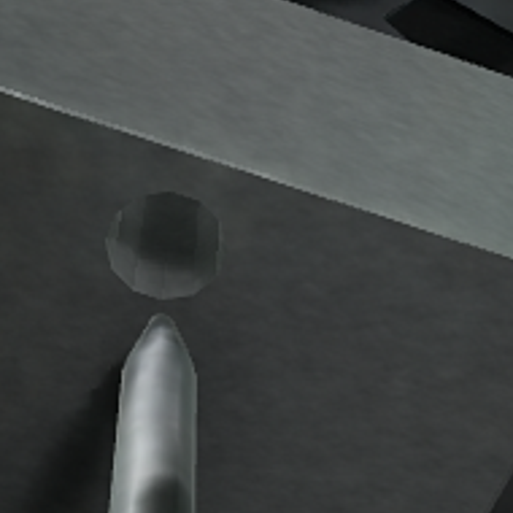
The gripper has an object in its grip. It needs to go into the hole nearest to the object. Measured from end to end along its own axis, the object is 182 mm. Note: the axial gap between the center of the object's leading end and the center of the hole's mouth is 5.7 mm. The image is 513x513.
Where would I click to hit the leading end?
(161, 323)

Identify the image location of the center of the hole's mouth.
(165, 246)

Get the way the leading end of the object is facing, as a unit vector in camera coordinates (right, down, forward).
[0.04, -0.49, 0.87]

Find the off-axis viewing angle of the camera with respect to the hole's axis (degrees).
28.4

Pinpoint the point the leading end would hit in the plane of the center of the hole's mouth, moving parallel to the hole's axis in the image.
(164, 291)

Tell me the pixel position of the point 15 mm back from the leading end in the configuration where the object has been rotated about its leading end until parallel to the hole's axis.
(152, 418)

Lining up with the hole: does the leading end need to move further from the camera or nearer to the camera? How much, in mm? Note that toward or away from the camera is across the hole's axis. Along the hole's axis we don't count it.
4.8 mm nearer

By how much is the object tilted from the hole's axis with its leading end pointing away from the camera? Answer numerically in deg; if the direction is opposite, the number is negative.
1.1

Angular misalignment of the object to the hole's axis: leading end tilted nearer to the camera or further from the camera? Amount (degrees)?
1.1° further

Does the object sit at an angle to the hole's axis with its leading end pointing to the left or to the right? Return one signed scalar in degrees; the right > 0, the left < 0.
-1.5
